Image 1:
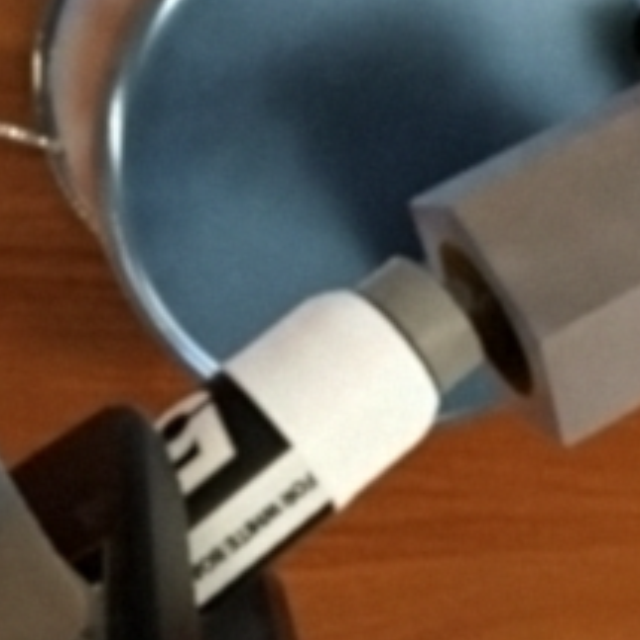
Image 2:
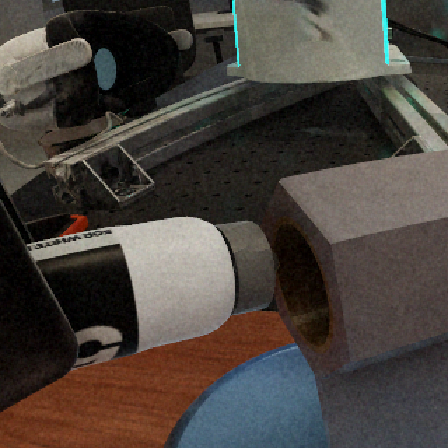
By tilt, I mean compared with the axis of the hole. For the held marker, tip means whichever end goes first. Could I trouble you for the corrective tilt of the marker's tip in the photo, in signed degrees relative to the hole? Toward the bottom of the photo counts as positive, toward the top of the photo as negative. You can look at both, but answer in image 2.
-5°

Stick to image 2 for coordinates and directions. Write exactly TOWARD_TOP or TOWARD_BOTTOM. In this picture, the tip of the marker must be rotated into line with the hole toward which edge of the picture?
TOWARD_TOP

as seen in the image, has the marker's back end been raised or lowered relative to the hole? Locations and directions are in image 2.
it's been raised.

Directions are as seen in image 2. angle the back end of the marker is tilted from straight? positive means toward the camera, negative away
+10°

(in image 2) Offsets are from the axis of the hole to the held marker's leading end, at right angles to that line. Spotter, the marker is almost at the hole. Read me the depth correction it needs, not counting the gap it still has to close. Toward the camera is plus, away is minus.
+3.7 mm

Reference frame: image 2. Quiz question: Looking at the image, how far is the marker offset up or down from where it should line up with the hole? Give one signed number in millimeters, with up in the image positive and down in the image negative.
+4.2 mm

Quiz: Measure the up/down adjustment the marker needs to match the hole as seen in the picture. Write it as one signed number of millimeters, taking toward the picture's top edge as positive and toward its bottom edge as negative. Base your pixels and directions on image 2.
-4.2 mm

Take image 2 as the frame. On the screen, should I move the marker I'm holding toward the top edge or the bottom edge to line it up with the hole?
bottom
